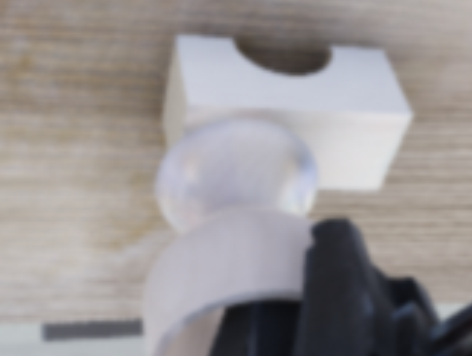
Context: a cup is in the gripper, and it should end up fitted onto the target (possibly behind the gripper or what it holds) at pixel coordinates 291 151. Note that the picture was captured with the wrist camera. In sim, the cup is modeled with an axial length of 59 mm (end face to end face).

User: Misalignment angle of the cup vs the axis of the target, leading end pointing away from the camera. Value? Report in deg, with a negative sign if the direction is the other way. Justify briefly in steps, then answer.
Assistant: If it were straight, the cup would be seen about 47° from end-on
It's seen about 42° from end-on
Its rear end leans 47 - 42 = 5° toward the camera, so its leading end points away from the camera
So: +5

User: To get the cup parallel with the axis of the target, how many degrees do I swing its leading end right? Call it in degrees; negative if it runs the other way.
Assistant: -2

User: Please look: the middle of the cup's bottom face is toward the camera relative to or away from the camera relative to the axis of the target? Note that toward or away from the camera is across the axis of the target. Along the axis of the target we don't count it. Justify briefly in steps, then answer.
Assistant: Leading end at x=237, y=180, target at x=291, y=151
Gap along the axis ≈ 3.9 mm
Pushed straight on, it lands at x=235, y=170
Its miss has a component of 4.4 px away from the camera
Scale that way ≈ 2.57 px/mm
Offset = 4.4 / 2.57 = 1.7 mm
So: Away

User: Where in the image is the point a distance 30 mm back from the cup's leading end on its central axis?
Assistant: x=248, y=263

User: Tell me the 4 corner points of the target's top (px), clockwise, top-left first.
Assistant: x=187, y=103, x=414, y=114, x=379, y=192, x=171, y=187

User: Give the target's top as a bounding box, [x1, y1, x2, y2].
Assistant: [171, 103, 414, 192]

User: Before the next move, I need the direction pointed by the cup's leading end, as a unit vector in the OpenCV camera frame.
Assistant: [-0.11, -0.68, 0.72]

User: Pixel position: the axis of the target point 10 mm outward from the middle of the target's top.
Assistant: x=299, y=178

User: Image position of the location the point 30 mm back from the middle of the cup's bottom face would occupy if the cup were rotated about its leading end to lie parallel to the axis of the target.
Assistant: x=256, y=269
